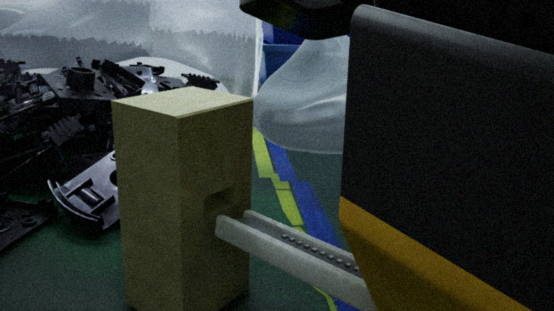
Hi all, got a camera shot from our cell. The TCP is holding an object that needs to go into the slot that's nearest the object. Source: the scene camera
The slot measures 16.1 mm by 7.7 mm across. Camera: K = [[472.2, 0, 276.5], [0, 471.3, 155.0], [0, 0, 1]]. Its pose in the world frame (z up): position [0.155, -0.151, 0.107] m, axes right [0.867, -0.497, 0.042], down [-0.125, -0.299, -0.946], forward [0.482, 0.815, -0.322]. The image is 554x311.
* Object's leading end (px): (231, 221)
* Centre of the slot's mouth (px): (220, 201)
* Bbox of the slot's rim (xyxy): [203, 183, 236, 220]
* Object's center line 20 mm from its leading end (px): (277, 243)

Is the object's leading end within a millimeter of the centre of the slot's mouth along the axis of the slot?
No
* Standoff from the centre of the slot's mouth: 6.4 mm
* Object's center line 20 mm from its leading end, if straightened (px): (283, 241)
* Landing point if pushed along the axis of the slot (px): (216, 215)

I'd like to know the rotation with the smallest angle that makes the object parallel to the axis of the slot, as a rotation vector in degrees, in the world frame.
[1, 0, 7]

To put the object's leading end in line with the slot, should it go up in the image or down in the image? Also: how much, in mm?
4.9 mm up

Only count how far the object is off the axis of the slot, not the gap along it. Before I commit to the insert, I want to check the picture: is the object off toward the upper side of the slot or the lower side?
It's off toward the lower side in the picture.

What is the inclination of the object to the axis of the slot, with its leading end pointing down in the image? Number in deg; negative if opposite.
-3.0

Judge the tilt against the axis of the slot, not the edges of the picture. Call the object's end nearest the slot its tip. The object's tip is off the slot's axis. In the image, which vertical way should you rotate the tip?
Down

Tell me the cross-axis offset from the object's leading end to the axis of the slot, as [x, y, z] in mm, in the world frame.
[1.8, 0.8, 4.6]

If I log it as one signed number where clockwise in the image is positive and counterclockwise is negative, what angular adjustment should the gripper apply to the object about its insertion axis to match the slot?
-9.8°

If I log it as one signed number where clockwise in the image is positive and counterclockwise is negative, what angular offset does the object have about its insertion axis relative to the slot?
9.8°

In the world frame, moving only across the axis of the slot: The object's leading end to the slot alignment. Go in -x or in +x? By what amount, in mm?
1.8 mm +x

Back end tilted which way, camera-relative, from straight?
Toward the camera.

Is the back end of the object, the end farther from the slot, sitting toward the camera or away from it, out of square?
Toward the camera

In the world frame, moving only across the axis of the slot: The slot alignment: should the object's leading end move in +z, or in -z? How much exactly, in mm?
4.6 mm +z
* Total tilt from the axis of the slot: 7.2°
